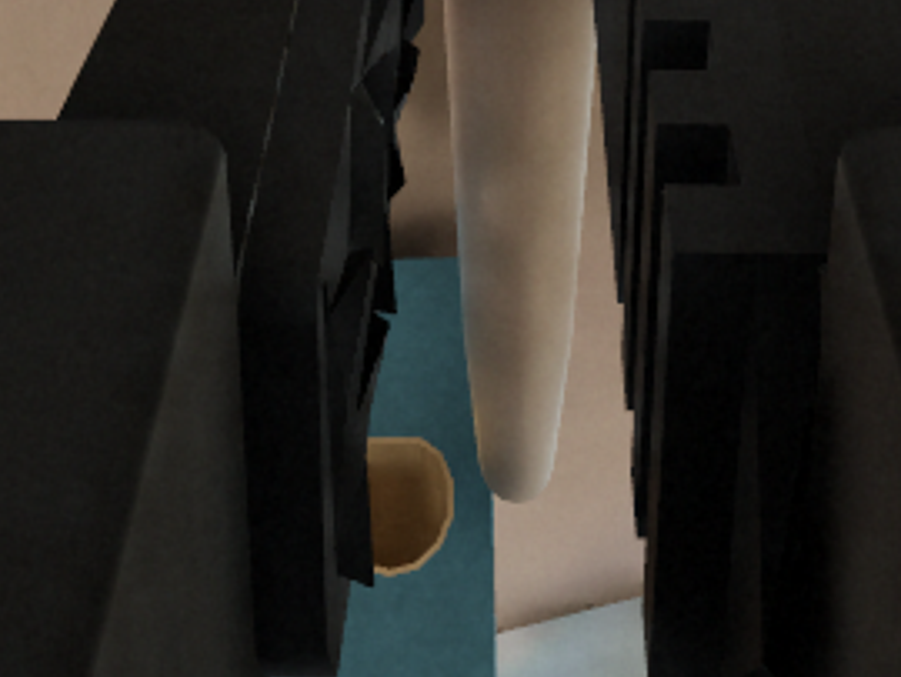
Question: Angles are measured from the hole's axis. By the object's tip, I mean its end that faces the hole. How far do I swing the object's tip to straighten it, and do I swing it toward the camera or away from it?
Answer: 5°, toward the camera
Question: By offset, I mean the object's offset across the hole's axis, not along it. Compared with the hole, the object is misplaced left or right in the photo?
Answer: Right
